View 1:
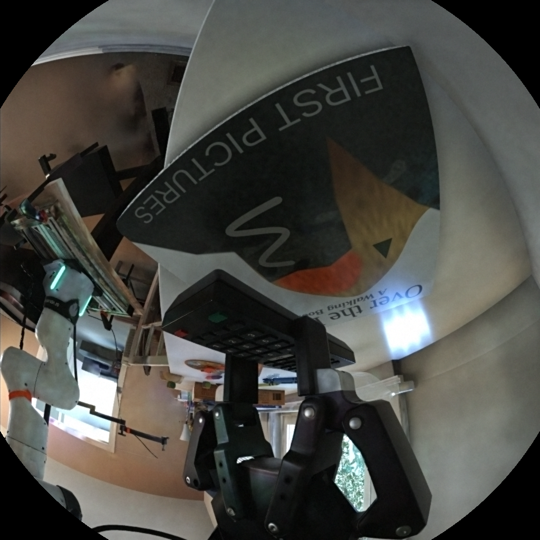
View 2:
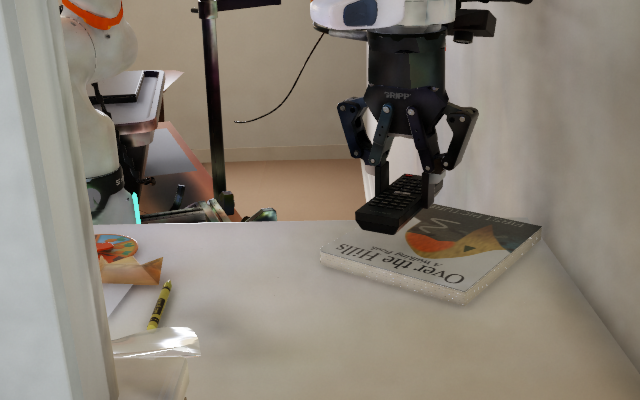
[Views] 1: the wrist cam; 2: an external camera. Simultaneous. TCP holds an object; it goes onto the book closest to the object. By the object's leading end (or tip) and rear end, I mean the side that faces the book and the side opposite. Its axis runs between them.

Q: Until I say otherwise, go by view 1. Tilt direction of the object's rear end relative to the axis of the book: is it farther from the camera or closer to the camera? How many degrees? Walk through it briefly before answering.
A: Leading end at (280, 326)
20 mm back along its center line: (281, 357)
If it were straight, that would be at (281, 357)
The difference has a component of 0.0 px farther from the camera
At about 0.49 px/mm, that's 0.0 / 0.49 = 0.0 mm
Its rear end leans asin(0.0 / 20) = 0° that way
So: 0°

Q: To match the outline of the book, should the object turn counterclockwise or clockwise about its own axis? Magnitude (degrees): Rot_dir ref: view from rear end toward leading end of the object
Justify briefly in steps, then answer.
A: Across its leading end, its midline runs from (259, 333) to (305, 317)
Matched to the book, that would run from (256, 332) to (307, 319)
So it's rolled about 9° counterclockwise
So: Clockwise, 9°

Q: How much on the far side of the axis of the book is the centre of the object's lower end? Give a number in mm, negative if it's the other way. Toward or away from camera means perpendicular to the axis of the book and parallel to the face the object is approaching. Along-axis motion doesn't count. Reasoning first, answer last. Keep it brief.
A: View 1: leading end at (280, 326), book at (314, 266)
View 2: leading end at (401, 211), book at (432, 237)
Let g be the gap along the axis, d the offset away from view 1's camera, and s the offset to the right in view 1
s ≈ -23.2 mm
In view 1 it looks 32.8 mm out along the axis: 0.78 g + 0.62 d + 0.07 s = 32.8
In view 2 it looks 25.3 mm out along the axis: 0.92 g - 0.24 d - 0.3 s = 25.3
Solving: g = 25.9 mm, d = 22.9 mm
So: +22.9

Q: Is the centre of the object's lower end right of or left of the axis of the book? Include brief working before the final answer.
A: Leading end at (280, 326), book at (314, 266)
Gap along the axis ≈ 26.0 mm
Pushed straight on, it lands at (279, 291)
Its miss has a component of 36.8 px left
Scale that way ≈ 1.59 px/mm
Offset = 36.8 / 1.59 = 23.1 mm
So: Left
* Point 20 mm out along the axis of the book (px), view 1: (319, 295)
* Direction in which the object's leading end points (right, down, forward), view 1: [-0.01, -0.78, 0.63]
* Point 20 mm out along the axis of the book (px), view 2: (433, 219)
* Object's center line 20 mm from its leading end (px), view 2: (401, 193)
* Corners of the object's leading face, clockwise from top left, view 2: (359, 230), (407, 190), (438, 195), (394, 236)
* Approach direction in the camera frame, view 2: [0.03, 0.94, 0.34]
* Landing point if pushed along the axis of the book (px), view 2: (401, 235)
